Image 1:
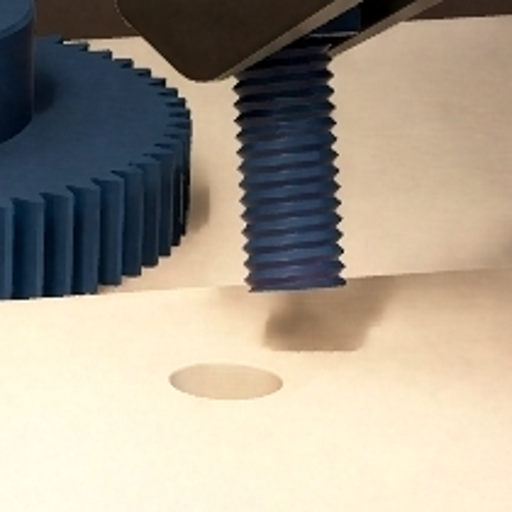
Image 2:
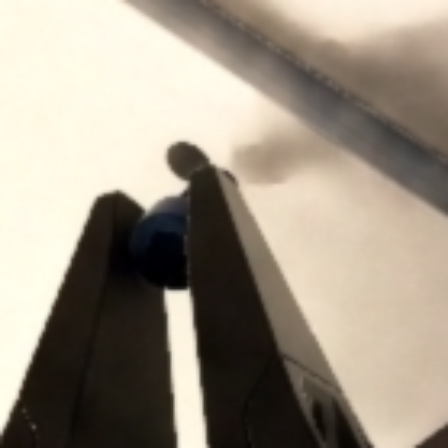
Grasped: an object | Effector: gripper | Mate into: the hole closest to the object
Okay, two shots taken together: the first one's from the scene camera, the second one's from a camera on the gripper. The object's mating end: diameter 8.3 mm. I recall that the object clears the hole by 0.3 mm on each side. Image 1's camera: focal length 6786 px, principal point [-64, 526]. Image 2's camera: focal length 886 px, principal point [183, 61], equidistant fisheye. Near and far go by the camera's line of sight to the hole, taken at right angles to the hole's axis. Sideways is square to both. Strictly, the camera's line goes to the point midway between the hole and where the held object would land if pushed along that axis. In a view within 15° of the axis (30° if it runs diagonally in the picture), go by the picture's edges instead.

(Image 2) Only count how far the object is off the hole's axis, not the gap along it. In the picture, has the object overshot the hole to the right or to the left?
It has overshot to the right.

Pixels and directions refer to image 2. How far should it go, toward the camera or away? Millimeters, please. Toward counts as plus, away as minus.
-4.6 mm

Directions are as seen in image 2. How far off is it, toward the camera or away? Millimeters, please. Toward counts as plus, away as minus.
+4.6 mm

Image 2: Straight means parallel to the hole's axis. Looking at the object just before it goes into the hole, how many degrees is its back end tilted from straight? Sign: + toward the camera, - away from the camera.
+18°

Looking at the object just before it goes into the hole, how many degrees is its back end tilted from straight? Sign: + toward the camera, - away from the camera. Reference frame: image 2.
+18°

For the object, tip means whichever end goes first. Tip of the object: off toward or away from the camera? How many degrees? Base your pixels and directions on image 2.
Away, 18°
